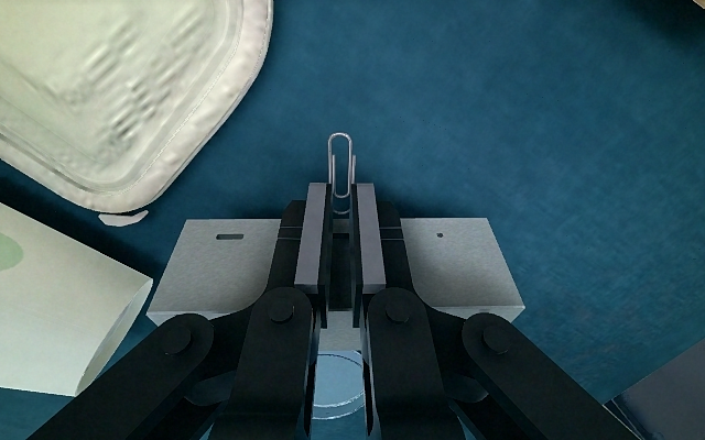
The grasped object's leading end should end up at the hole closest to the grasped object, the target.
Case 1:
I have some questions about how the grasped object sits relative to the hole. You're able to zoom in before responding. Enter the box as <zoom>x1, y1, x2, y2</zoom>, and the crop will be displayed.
<zoom>270, 120, 410, 260</zoom>
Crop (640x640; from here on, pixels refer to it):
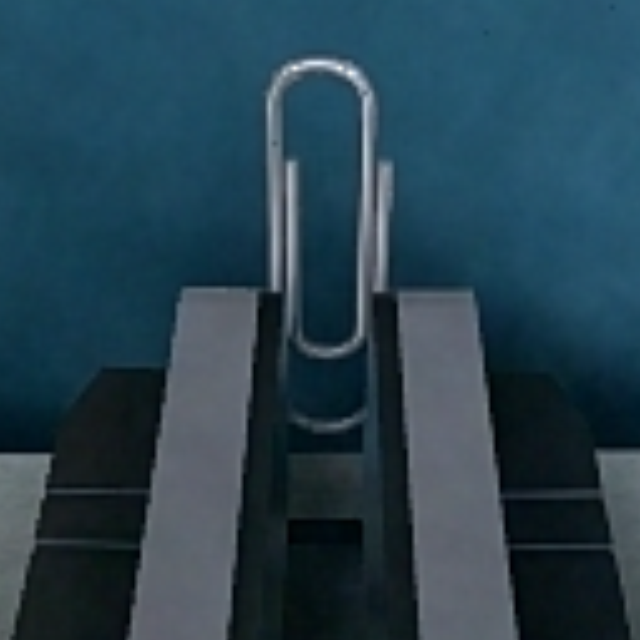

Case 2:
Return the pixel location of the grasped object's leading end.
[326, 431]

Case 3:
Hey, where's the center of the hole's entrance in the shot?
[304, 531]

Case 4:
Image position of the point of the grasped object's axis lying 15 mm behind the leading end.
[328, 252]

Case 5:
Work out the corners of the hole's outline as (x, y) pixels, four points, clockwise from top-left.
[244, 519], [365, 518], [366, 543], [243, 544]

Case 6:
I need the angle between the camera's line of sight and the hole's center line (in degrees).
39

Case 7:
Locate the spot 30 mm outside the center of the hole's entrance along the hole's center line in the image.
[299, 221]

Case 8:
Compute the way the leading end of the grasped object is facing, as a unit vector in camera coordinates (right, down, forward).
[-0.03, 0.77, 0.64]

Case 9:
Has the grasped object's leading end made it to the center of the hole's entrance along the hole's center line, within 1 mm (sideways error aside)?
no

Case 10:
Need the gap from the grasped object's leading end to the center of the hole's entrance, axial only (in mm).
9.5

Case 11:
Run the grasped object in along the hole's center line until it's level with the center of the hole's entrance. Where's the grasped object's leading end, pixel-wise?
[326, 514]

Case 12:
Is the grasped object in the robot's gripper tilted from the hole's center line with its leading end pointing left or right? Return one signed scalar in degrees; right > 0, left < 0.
0

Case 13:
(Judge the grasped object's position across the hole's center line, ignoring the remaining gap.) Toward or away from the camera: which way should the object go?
Toward the camera

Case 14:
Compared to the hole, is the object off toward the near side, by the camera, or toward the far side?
Toward the far side, 1.6 mm.

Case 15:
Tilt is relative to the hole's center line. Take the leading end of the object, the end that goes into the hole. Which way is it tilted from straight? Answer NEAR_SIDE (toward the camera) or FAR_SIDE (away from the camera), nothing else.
NEAR_SIDE

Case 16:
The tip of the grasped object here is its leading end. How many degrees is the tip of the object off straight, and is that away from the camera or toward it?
8°, toward the camera

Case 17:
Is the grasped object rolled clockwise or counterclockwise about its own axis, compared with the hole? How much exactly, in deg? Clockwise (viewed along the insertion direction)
1° clockwise
